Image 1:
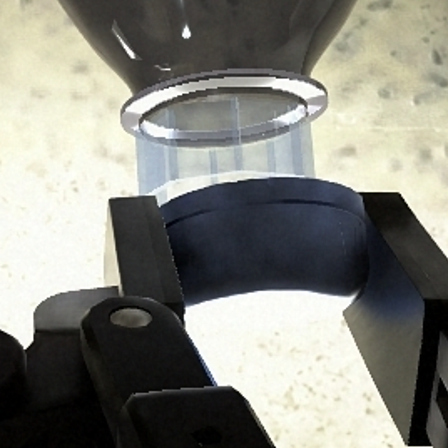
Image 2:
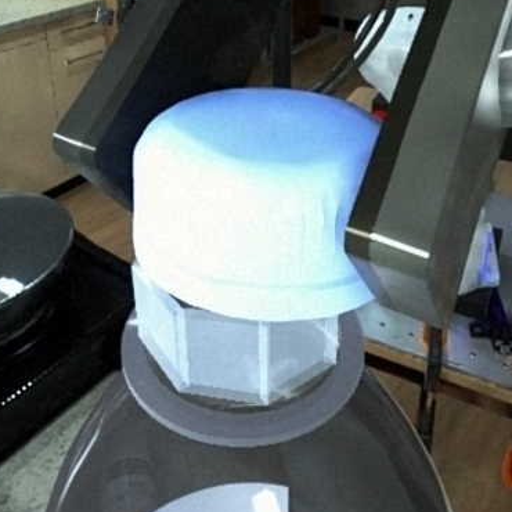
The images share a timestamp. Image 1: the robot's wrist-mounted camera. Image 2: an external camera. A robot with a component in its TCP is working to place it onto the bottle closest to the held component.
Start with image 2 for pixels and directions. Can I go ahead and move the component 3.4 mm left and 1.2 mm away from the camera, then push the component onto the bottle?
Not yet. Tilt the component's tail end 3° left and 3° toward the camera, pivoting on its leading end. Then make that move, and push it straight on.

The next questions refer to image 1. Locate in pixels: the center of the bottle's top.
[227, 196]

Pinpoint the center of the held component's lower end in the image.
[253, 213]

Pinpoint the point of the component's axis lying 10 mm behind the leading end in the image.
[259, 277]

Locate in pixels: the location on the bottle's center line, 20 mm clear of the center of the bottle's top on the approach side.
[236, 325]

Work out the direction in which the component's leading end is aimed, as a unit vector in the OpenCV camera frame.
[-0.03, -0.95, 0.30]

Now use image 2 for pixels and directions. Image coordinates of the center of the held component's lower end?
[266, 235]

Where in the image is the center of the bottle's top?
[239, 250]

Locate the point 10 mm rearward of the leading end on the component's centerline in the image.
[270, 160]

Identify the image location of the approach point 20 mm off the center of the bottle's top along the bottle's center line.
[235, 104]

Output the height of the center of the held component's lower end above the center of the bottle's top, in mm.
3.1

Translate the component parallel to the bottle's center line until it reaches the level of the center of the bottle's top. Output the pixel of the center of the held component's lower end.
[267, 256]

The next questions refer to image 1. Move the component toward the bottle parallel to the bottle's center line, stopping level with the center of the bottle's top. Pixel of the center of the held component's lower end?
[251, 193]

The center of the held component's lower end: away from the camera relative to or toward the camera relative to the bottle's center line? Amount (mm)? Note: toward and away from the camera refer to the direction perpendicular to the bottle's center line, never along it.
0.2 mm toward

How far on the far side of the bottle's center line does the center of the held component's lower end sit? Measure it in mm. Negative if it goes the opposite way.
-0.2
